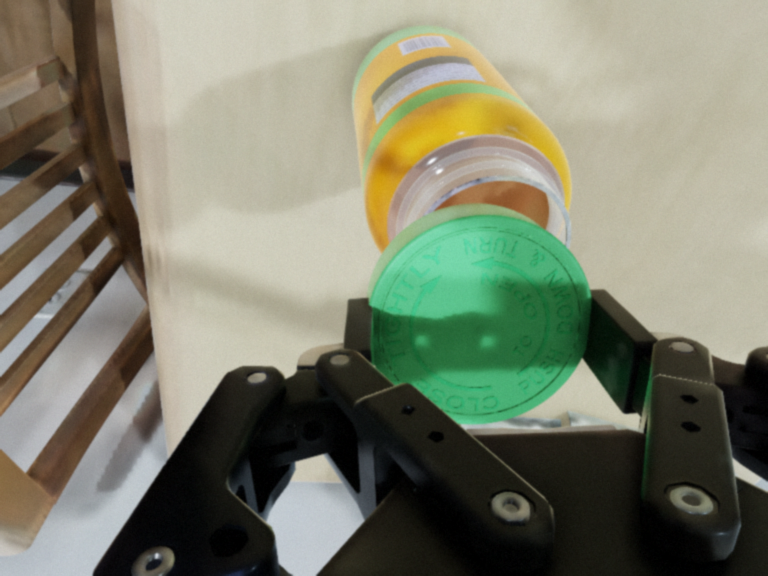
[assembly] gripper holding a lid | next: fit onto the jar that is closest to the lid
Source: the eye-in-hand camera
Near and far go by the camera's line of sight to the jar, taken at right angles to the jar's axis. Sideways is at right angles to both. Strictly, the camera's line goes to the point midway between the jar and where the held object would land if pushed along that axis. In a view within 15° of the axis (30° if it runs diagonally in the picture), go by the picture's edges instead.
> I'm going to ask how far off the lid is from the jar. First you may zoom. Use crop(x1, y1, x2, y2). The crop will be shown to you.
crop(260, 30, 720, 490)
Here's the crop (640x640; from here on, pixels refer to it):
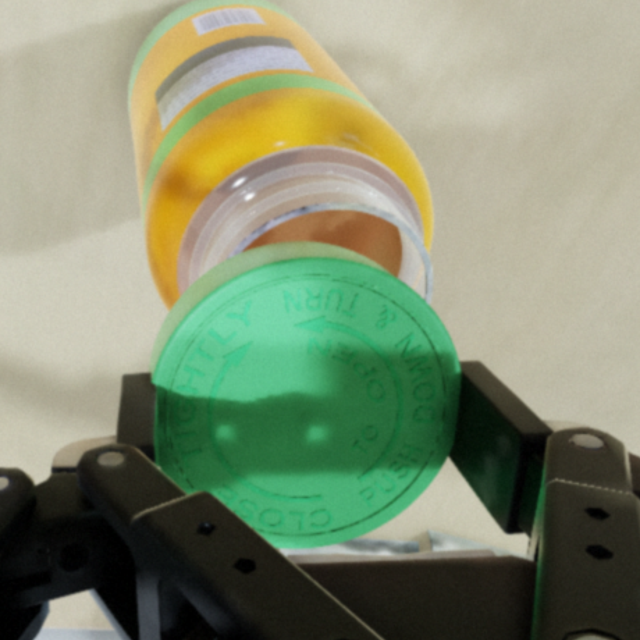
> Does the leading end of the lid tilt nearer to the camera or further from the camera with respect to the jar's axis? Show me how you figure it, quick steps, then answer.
Leading end at (291, 384)
10 mm back along its center line: (298, 399)
If it were straight, that would be at (299, 412)
The difference has a component of 10.3 px nearer to the camera
At about 3.1 px/mm, that's 10.3 / 3.1 = 3.3 mm
Its rear end leans asin(3.3 / 10) = 19° that way, so its leading end points further from the camera
=> Further
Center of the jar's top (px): (320, 309)
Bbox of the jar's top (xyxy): [206, 204, 433, 394]
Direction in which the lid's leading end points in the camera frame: [-0.02, -0.32, 0.95]
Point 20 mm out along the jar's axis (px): (339, 354)
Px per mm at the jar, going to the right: 3.8
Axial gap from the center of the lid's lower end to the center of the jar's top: 25.4 mm
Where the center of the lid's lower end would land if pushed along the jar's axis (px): (271, 324)
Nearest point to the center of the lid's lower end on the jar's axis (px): (345, 368)
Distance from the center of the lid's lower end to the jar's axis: 13.5 mm
